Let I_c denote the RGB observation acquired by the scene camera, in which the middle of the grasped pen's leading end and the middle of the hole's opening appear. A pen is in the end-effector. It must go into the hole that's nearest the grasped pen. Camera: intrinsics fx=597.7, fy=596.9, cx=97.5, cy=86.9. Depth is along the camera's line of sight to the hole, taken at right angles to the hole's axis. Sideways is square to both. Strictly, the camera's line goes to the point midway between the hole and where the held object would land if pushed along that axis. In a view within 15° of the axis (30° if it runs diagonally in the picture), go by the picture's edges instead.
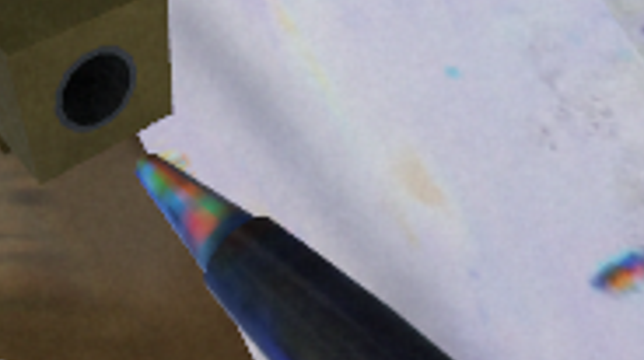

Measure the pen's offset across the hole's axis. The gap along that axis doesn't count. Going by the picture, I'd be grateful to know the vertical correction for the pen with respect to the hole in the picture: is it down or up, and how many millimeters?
Up, 2.8 mm
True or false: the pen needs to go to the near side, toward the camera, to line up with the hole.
True
